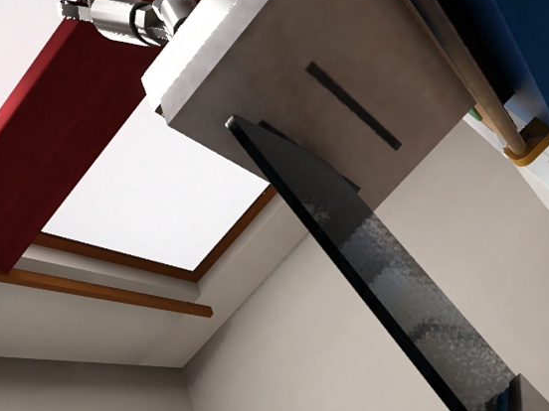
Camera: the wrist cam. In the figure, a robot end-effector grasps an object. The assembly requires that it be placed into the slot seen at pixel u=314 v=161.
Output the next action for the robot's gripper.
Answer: Tilt the object's rear end 6° left and 17° closer to the camera, pivoting on its leading end. Move the object 8.3 mm right and 27.0 mm farther from the camera. Then push it straight in.
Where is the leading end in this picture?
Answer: (283, 143)
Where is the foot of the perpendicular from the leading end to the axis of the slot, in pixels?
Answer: (322, 174)
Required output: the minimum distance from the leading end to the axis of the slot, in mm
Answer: 28.2 mm
